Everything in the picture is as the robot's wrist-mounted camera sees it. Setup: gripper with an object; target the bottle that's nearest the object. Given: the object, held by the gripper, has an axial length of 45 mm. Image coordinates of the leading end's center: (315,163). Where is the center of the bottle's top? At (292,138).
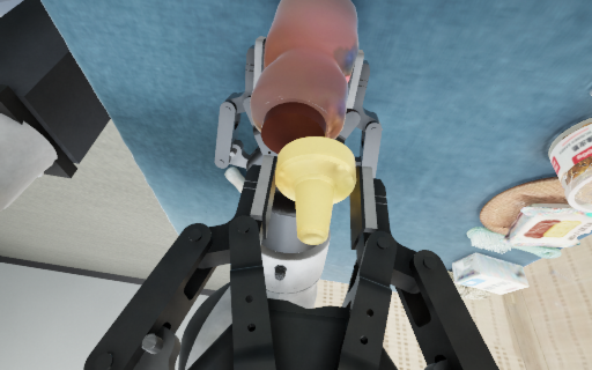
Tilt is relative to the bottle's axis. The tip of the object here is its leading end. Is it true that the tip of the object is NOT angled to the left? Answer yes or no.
no
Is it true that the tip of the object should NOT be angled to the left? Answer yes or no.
yes
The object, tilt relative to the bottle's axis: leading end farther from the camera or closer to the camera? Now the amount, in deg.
1 degree farther
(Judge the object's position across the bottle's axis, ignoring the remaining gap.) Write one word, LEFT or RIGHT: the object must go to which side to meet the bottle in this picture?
LEFT
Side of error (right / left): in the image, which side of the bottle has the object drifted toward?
Right
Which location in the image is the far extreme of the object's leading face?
(311,186)
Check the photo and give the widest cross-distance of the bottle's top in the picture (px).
65
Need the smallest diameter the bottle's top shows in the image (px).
44
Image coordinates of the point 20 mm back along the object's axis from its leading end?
(314,194)
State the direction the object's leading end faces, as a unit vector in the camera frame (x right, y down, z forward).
[0.08, -0.81, 0.58]
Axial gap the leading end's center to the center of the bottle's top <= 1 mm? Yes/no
no
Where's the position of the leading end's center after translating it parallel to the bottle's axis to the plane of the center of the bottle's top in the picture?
(318,143)
